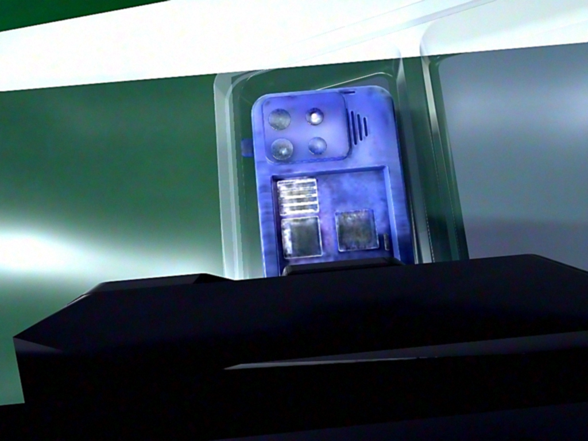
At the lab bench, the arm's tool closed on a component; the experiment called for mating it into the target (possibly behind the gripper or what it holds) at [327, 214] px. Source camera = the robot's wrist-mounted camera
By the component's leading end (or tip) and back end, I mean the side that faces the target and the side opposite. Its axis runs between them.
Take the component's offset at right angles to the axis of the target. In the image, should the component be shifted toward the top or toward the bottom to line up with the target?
Toward the top
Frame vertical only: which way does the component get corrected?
Toward the top
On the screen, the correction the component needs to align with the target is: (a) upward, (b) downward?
(a) upward
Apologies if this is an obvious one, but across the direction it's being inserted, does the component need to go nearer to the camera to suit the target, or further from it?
further
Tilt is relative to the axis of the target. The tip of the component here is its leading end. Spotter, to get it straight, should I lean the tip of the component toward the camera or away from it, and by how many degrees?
Toward the camera, 20°
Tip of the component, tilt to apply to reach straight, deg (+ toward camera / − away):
20°
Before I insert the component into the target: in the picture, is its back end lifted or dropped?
Lifted
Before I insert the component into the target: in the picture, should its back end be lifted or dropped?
Dropped
